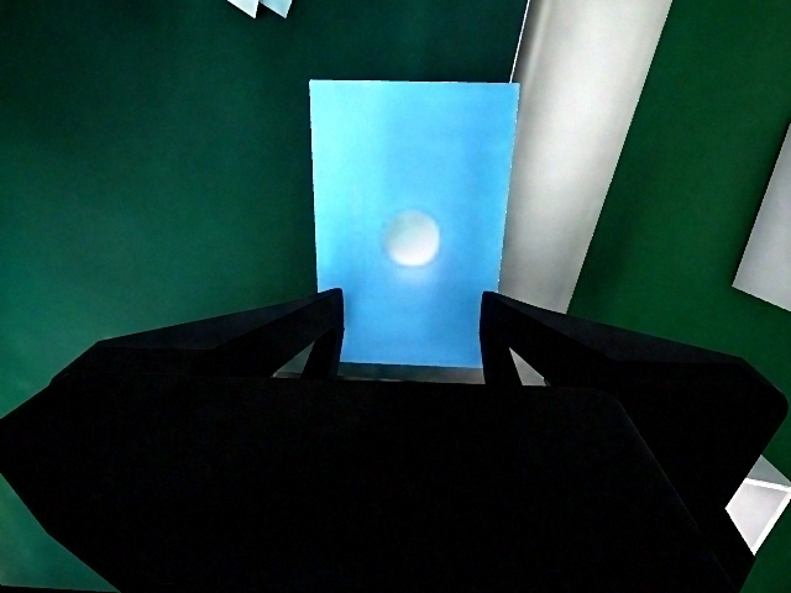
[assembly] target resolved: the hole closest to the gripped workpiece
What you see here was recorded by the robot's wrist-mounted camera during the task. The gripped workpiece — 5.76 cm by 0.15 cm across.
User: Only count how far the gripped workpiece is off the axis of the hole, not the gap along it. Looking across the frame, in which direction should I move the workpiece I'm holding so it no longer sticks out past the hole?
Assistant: To the left.
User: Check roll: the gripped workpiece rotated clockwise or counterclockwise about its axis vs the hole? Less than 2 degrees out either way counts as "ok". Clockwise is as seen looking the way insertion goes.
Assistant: Counterclockwise
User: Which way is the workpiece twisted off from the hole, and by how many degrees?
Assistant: Counterclockwise, 4°
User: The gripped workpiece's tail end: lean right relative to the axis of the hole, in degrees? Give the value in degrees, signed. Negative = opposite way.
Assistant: +1
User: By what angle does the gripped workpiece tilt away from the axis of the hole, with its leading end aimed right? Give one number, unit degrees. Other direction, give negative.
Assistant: -1
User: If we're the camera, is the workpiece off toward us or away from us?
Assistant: toward us
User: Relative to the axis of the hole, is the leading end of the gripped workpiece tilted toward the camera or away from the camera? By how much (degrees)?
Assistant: Toward, 1 degree
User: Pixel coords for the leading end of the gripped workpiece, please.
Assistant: (404, 364)
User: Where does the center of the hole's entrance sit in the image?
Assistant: (353, 379)
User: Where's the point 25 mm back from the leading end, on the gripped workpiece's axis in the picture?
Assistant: (406, 294)
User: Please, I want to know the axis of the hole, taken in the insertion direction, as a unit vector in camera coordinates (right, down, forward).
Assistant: [-0.01, 0.94, 0.33]
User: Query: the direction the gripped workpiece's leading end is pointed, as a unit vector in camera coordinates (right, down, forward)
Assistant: [-0.02, 0.95, 0.31]
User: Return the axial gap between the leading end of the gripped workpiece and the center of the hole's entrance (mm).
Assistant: 8.7 mm
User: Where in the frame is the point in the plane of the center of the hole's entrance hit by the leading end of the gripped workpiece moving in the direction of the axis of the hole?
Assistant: (403, 386)
